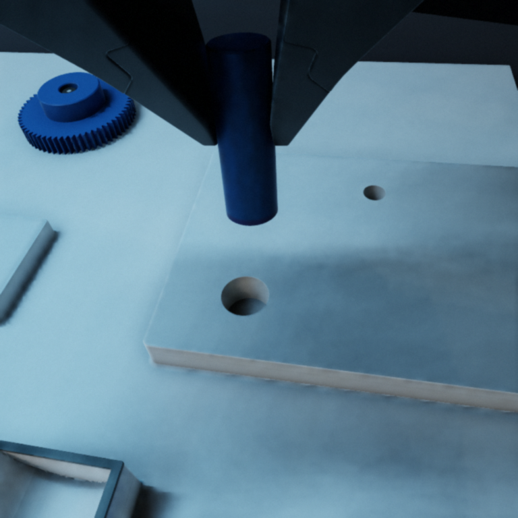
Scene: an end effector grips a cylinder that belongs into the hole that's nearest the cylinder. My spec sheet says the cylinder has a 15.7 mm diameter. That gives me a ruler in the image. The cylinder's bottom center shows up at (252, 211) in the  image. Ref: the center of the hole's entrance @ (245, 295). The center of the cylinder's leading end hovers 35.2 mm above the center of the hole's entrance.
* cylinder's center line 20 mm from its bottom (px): (247, 152)
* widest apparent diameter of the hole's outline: 47 px
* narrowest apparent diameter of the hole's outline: 38 px
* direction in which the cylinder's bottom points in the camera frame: [0.06, 0.76, 0.65]
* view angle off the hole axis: 36 degrees
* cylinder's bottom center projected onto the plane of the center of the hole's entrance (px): (259, 281)
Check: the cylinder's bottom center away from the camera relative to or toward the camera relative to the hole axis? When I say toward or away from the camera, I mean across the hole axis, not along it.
away
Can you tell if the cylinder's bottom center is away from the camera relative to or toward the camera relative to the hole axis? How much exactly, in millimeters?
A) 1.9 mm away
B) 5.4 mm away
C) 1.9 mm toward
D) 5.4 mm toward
B
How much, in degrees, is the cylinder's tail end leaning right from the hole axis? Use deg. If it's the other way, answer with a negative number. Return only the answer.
1
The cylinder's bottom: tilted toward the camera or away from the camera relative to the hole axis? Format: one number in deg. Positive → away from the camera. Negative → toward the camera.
-10
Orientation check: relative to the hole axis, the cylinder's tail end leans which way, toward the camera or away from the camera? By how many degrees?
10 degrees away
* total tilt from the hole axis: 10 degrees
